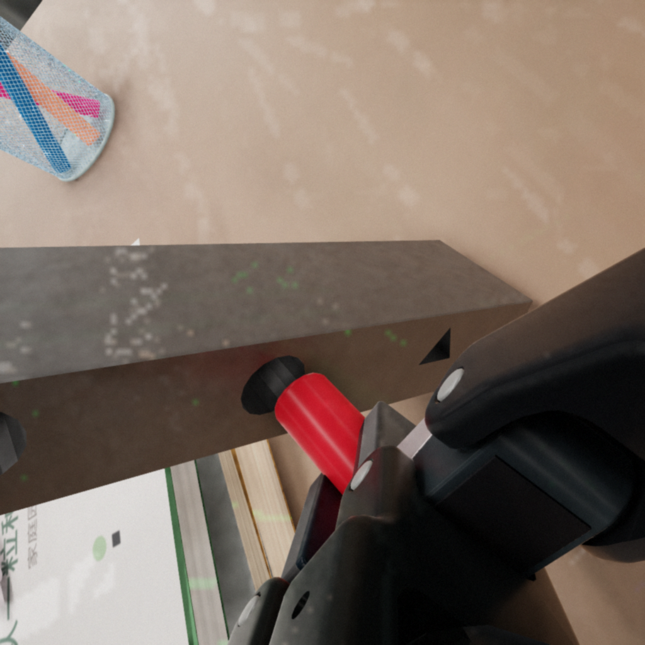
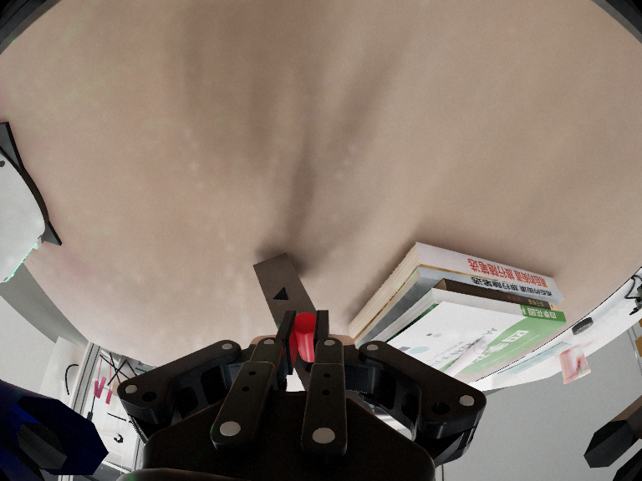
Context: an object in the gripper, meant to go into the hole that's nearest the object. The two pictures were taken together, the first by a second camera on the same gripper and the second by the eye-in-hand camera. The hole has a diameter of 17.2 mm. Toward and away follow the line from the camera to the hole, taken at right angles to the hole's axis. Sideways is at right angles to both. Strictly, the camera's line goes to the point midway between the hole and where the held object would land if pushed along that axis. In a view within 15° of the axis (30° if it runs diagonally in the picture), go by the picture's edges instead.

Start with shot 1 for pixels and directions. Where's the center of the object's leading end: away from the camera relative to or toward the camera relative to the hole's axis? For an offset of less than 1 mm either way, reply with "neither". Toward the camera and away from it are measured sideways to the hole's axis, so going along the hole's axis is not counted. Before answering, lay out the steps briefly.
Shot 1: leading end at (298, 394), hole at (273, 385)
Shot 2: leading end at (311, 353), hole at (313, 361)
Let g be the gap along the axis, d the offset away from shot 1's camera, and s the offset to the right in shot 1
s ≈ 3.0 mm
In shot 1 it looks 5.2 mm out along the axis: 0.8 g + 0.6 d - 0.01 s = 5.2
In shot 2 it looks 0.2 mm across the axis (right is positive): 0.64 d - 0.77 s = 0.2
Solving: g = 3.6 mm, d = 3.9 mm
Answer: away
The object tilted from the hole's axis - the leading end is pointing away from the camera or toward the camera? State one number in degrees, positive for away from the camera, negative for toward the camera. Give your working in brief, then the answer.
Leading end at (298, 394)
10 mm back along its center line: (324, 423)
If it were straight, that would be at (322, 422)
The difference has a component of 2.4 px away from the camera
At about 2.27 px/mm, that's 2.4 / 2.27 = 1.1 mm
Its tail end leans asin(1.1 / 10) = 6° that way, so its leading end points toward the camera
Answer: -6
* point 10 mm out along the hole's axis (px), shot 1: (297, 413)
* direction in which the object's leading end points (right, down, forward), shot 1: [-0.62, -0.59, 0.53]
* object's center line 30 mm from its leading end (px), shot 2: (307, 331)
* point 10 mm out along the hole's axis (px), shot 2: (312, 356)
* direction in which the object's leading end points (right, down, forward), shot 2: [0.05, 0.76, 0.65]
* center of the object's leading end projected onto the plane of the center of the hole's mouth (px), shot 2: (311, 354)
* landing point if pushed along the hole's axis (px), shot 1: (290, 385)
